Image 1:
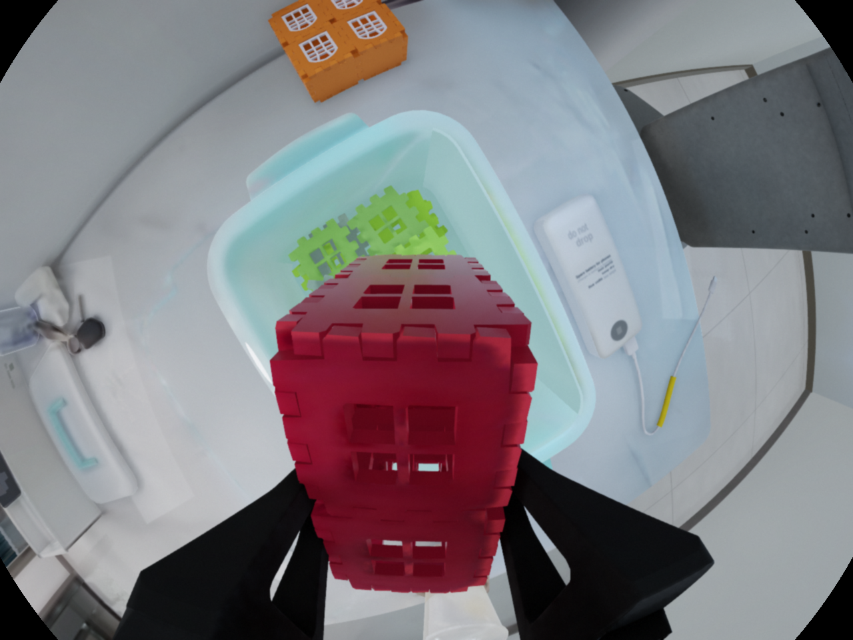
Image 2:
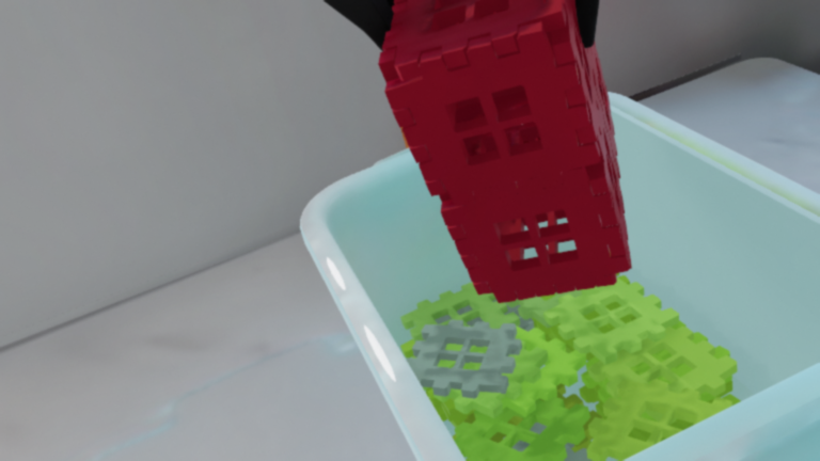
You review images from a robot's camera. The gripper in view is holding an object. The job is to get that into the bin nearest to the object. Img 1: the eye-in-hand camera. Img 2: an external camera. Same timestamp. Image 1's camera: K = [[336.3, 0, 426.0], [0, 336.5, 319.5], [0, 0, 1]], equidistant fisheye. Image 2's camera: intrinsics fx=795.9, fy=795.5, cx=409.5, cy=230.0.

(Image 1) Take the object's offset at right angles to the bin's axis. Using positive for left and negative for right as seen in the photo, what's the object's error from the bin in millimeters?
-1.5 mm
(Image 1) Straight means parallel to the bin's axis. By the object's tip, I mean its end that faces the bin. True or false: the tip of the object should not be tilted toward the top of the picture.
True
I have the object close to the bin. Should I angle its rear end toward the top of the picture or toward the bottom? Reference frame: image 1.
Top
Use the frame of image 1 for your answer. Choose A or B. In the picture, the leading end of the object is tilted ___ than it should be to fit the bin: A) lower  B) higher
B
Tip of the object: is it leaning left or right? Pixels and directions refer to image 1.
Right.
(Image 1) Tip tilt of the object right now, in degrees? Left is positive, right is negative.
-5°
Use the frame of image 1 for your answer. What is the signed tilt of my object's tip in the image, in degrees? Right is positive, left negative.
5°
